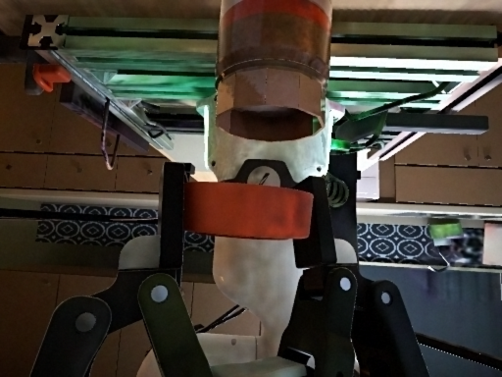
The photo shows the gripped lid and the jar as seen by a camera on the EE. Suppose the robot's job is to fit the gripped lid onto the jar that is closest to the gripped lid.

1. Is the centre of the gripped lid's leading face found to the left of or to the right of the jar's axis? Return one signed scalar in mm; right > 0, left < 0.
-9.0

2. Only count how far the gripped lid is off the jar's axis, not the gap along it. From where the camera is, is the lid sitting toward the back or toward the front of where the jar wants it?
front

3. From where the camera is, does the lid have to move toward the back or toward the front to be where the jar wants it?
back

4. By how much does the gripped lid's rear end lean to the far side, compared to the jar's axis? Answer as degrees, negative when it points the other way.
2

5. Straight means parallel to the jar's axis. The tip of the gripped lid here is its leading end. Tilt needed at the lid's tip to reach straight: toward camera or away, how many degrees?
Away, 2°

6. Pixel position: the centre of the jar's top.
(268, 126)

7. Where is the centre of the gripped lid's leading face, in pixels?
(244, 191)

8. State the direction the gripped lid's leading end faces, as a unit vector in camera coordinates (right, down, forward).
[0.07, -0.99, 0.10]

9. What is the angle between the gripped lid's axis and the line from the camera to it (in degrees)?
85 degrees

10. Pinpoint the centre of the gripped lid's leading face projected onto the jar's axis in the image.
(265, 194)

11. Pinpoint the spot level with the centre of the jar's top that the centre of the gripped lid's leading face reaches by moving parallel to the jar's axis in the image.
(248, 119)

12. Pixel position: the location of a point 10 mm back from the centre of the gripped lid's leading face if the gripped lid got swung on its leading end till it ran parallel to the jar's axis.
(243, 215)
